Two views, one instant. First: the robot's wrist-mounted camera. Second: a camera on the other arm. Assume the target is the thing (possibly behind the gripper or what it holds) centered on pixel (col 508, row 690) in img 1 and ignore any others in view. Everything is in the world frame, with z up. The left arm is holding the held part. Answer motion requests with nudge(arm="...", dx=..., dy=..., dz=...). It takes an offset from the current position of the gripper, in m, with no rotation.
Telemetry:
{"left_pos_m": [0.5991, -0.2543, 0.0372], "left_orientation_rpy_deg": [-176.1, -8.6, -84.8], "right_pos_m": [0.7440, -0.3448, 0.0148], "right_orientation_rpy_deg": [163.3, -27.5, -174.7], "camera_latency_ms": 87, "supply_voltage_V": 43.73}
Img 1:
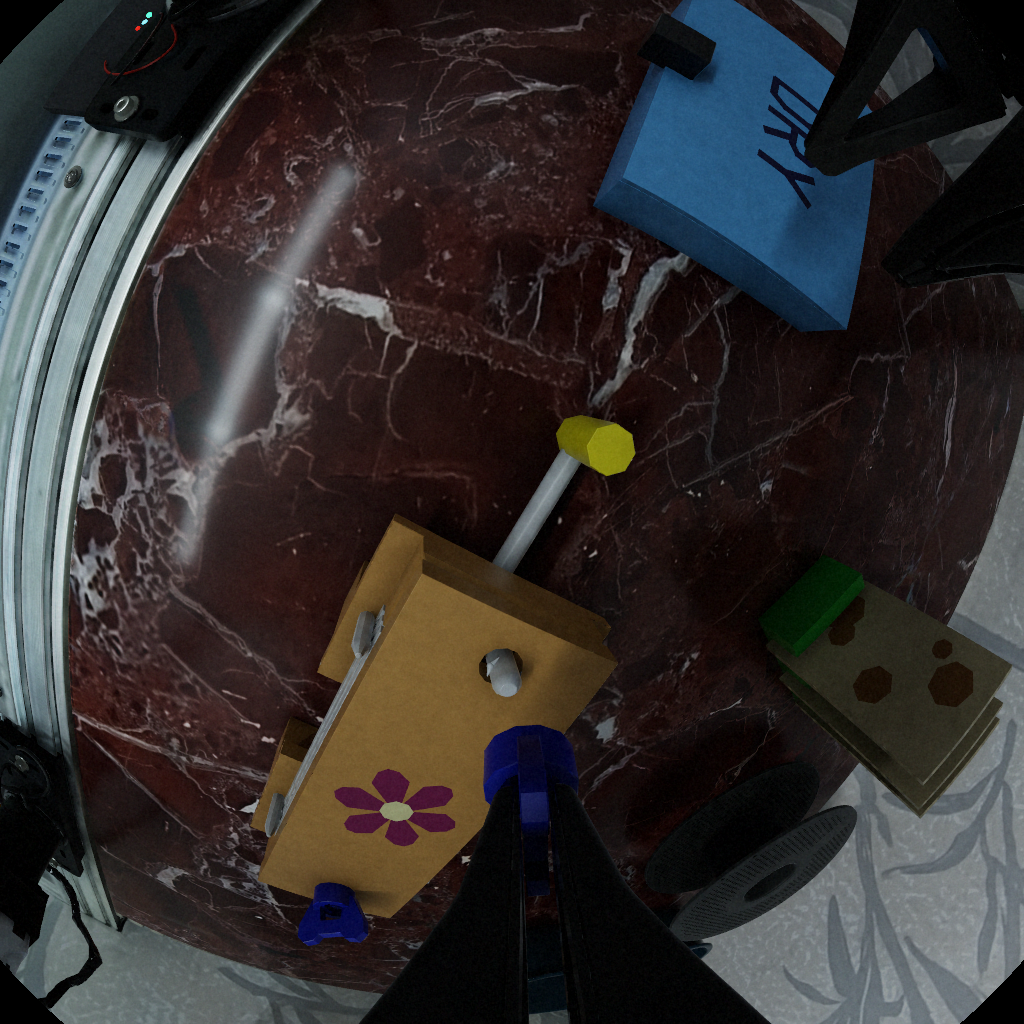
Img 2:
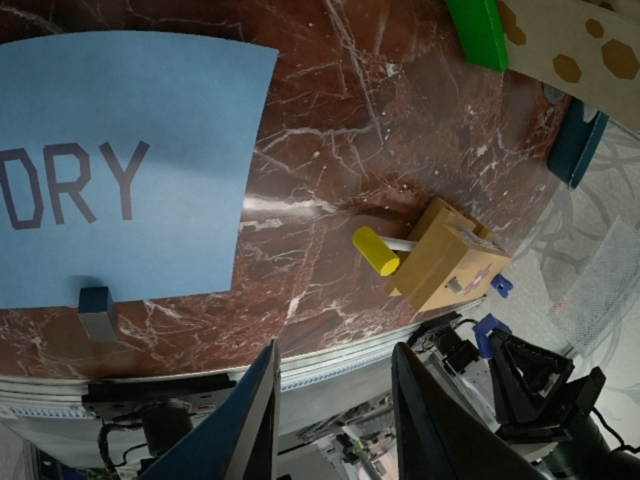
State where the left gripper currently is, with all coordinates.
[0.5991, -0.2543, 0.0372]
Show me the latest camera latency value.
87 ms
